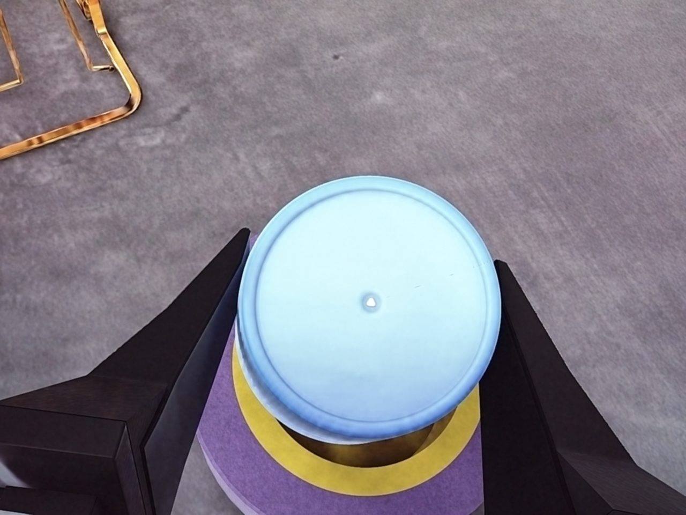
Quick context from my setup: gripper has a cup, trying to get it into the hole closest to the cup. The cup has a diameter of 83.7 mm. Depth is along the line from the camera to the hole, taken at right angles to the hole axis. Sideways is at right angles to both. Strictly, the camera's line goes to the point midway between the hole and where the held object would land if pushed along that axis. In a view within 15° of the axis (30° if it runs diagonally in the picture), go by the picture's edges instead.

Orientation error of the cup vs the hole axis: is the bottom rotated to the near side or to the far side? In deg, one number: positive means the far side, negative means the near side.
17
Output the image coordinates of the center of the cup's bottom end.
(348, 327)
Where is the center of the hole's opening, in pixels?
(362, 359)
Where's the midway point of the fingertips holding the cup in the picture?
(372, 252)
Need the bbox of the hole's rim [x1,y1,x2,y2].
[258, 264, 463, 467]
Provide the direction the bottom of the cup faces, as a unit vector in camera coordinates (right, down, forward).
[-0.04, 0.16, 0.99]
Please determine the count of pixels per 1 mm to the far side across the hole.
2.4
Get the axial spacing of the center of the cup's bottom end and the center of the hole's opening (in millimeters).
25.1
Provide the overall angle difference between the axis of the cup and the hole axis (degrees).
17
